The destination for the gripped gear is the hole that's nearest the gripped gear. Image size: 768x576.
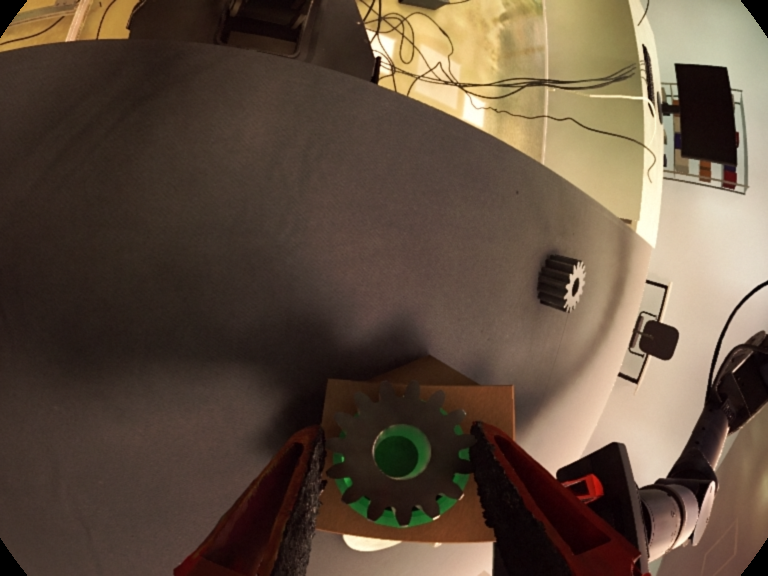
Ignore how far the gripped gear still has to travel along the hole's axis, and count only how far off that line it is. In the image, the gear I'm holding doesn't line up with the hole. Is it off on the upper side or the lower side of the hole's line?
upper
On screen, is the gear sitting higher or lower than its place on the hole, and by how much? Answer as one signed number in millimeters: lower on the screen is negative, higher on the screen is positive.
+2.0 mm
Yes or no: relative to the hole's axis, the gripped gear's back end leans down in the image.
No
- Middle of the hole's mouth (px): (400, 462)
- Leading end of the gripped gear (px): (396, 456)
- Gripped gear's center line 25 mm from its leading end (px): (401, 451)
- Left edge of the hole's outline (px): (341, 461)
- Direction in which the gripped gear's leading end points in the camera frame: [-0.02, 0.55, 0.83]
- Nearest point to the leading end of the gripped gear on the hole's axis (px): (399, 462)
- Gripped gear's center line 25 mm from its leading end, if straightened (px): (389, 454)
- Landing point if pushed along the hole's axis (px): (397, 457)
